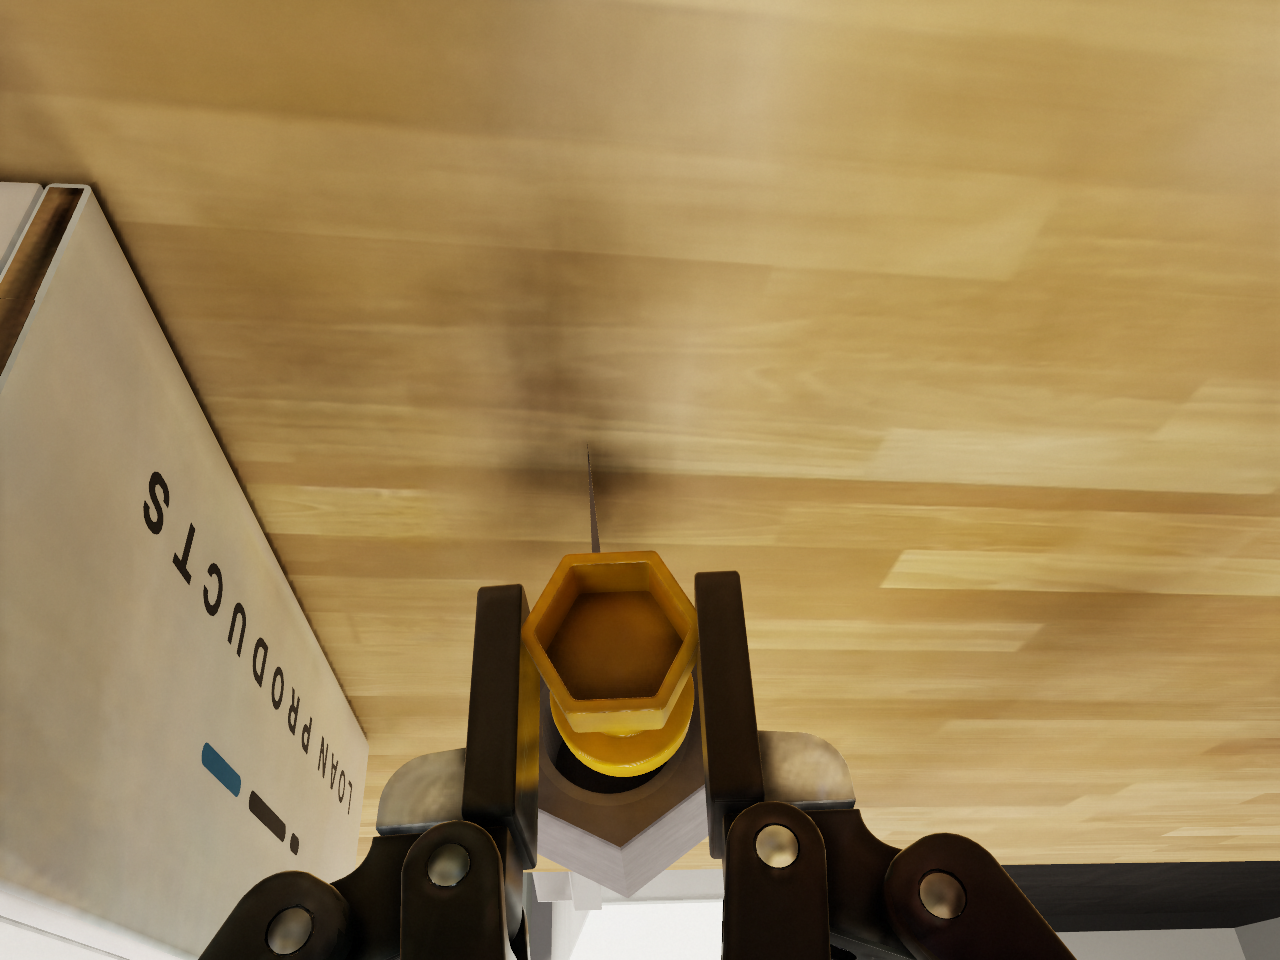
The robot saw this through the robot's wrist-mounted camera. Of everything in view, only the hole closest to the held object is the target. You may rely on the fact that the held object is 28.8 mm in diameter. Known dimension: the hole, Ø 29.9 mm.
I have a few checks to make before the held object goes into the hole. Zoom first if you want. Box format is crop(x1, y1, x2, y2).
crop(370, 480, 810, 920)
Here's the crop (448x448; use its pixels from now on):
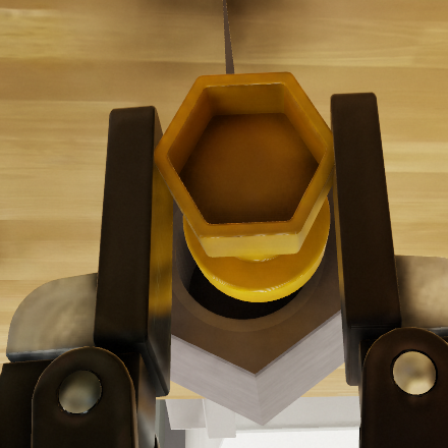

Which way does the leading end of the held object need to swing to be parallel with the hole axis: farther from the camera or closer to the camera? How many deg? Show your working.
If it were straight, the held object would be seen about 20° from end-on
It's seen about 10° from end-on
Its tail end leans 20 - 10 = 10° closer to the camera, so its leading end points farther from the camera
So: Closer, 10 degrees

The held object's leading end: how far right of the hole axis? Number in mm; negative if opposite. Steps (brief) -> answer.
Leading end at (258, 231), hole at (244, 248)
Gap along the axis ≈ 4.9 mm
Pushed straight in, it lands at (259, 239)
Its miss has a component of 15.7 px right
Scale that way ≈ 4.64 px/mm
Offset = 15.7 / 4.64 = 3.4 mm
So: +3.4

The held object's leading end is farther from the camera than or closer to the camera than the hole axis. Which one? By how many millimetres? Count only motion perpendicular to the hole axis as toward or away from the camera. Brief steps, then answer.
Leading end at (258, 231), hole at (244, 248)
Gap along the axis ≈ 4.9 mm
Pushed straight in, it lands at (259, 239)
Its miss has a component of 7.0 px farther from the camera
Scale that way ≈ 4.52 px/mm
Offset = 7.0 / 4.52 = 1.5 mm
So: Farther, 1.5 mm

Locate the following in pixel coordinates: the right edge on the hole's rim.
(313, 240)

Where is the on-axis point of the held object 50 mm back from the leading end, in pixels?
(250, 175)

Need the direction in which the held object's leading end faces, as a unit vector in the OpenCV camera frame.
[0.01, 0.41, 0.91]

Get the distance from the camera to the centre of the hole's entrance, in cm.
20.6 cm

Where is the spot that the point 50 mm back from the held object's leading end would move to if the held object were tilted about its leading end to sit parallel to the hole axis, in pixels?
(249, 126)

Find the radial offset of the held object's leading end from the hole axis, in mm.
3.7 mm
